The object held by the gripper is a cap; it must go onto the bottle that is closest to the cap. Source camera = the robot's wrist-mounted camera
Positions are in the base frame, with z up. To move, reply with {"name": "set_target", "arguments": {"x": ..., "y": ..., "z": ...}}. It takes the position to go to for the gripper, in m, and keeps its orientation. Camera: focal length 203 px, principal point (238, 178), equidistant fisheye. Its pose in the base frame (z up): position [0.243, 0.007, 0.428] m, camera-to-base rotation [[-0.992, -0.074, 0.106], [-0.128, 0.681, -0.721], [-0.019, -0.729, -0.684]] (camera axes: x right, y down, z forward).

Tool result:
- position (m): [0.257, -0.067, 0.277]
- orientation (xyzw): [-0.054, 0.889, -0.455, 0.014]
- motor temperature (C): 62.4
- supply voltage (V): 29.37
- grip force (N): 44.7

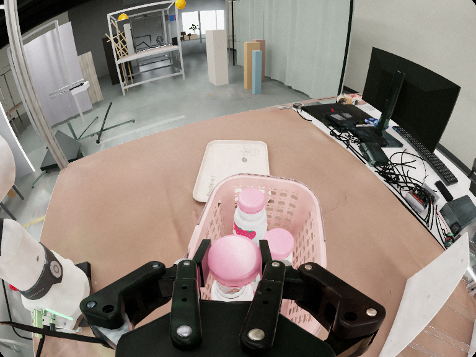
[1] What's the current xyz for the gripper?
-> [0.257, -0.067, 0.277]
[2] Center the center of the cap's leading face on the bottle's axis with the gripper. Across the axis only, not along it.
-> {"name": "set_target", "arguments": {"x": 0.266, "y": -0.075, "z": 0.277}}
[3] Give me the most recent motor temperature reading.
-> 62.4 C
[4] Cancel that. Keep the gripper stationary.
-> {"name": "set_target", "arguments": {"x": 0.257, "y": -0.067, "z": 0.277}}
